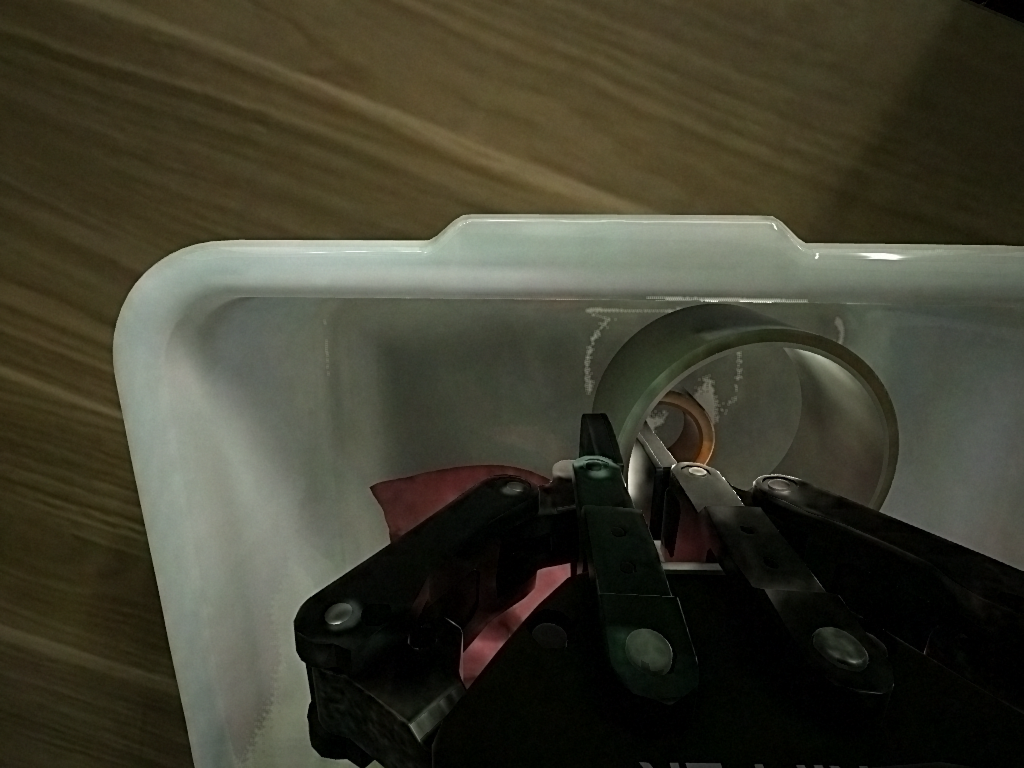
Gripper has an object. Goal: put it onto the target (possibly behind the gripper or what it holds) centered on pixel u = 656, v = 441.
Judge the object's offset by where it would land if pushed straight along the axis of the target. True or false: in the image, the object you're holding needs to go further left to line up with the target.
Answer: True
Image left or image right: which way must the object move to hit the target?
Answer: Image left
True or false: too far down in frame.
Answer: False
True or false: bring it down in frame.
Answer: True
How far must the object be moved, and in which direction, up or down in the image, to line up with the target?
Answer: 14.3 mm down
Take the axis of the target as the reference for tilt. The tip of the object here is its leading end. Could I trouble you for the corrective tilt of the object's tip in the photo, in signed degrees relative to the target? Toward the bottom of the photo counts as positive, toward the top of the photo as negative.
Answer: +2°
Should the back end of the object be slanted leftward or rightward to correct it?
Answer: It should be slanted leftward.
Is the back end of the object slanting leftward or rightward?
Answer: It slants rightward.
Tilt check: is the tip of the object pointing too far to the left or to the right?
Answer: left
